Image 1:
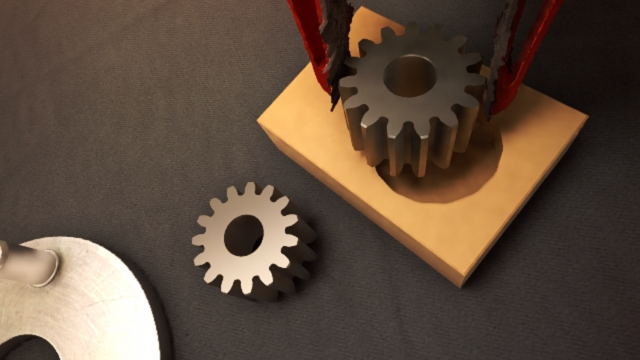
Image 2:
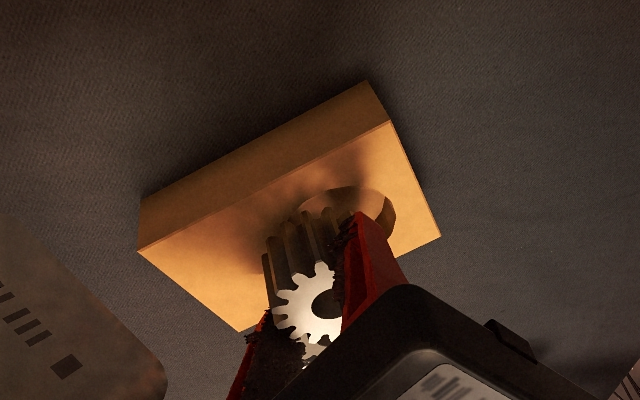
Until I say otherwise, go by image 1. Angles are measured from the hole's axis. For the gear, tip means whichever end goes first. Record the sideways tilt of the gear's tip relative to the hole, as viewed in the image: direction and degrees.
Left, 4°
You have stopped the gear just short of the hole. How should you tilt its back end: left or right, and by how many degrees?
Left, 4°
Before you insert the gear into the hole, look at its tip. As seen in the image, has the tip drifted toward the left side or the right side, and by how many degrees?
The left side, 4 degrees
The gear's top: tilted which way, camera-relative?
Away from the camera.
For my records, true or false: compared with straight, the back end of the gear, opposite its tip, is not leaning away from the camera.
False
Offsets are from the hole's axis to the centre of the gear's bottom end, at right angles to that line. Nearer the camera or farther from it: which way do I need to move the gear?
Nearer the camera.
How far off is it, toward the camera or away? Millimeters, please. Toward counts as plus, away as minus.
-6.7 mm
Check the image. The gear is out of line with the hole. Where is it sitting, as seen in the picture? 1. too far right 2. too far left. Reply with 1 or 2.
2
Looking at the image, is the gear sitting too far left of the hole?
Yes
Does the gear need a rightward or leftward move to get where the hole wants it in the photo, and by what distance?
Rightward, 8.0 mm
